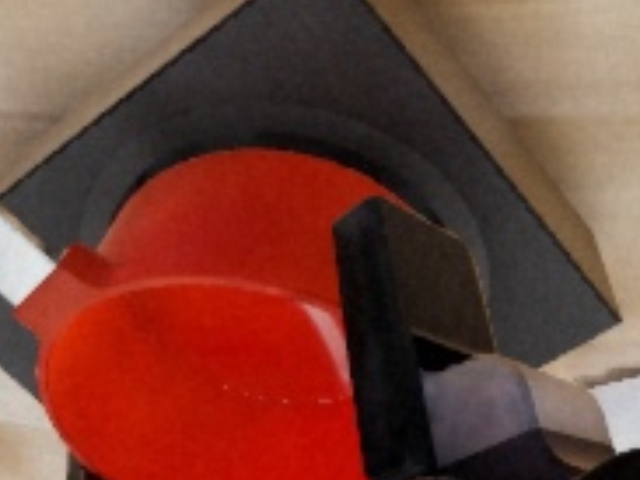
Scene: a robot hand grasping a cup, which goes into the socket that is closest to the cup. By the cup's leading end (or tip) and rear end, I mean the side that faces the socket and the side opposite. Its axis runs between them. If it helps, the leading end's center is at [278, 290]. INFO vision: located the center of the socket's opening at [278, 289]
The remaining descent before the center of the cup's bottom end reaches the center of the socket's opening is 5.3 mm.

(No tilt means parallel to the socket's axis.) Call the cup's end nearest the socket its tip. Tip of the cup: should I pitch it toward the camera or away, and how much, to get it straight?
Away, 3°

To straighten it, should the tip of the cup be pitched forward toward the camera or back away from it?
The tip should be pitched back away from the camera.

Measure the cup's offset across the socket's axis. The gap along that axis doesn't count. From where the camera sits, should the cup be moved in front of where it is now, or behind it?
behind

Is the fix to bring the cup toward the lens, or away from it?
Away from the lens, 4.3 mm.

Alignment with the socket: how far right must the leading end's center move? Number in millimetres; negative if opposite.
0.0
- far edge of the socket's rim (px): [252, 405]
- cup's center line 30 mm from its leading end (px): [245, 422]
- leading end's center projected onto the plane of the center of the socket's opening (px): [282, 272]
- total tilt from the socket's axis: 3°
